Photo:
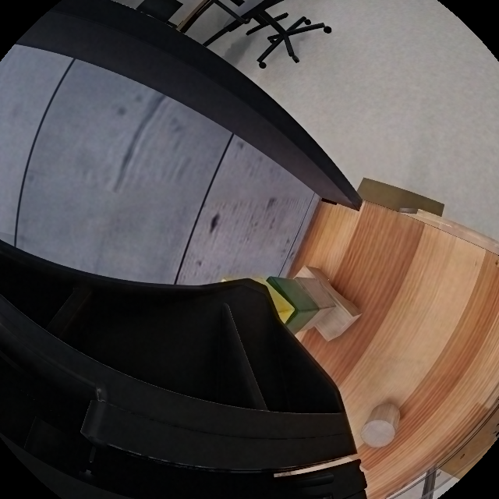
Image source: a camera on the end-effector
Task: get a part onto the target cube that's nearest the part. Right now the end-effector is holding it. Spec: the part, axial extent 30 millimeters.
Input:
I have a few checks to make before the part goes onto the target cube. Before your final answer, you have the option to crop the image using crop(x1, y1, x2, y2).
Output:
crop(200, 250, 330, 380)
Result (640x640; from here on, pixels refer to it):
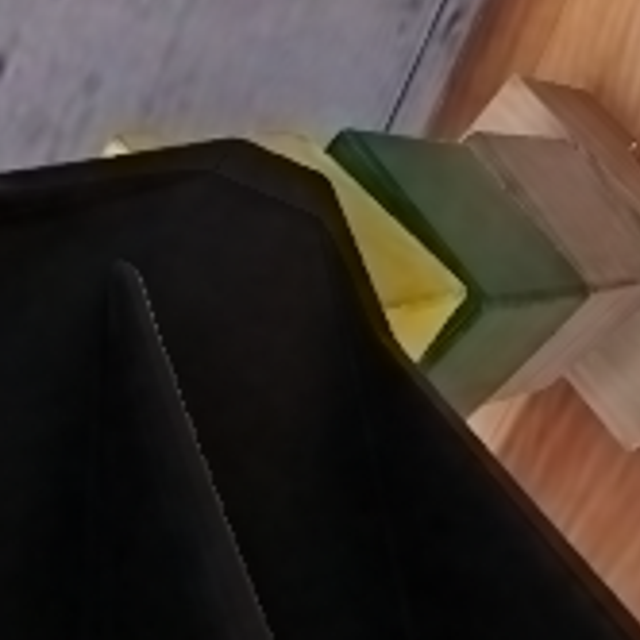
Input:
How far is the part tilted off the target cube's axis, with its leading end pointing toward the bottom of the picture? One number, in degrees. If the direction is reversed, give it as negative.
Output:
-5.0
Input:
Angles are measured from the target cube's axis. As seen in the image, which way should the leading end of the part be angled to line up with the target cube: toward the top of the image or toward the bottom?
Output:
bottom
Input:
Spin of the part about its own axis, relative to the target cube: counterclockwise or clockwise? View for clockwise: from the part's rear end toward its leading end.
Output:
Counterclockwise
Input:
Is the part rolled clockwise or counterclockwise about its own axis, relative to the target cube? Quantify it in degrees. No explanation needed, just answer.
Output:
6.6 deg counterclockwise
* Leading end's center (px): (323,298)
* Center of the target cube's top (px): (338,292)
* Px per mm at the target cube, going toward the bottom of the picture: 8.3
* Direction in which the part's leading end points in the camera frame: [0.68, 0.09, 0.73]
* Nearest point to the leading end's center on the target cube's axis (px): (323,293)
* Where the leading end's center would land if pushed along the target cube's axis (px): (338,297)
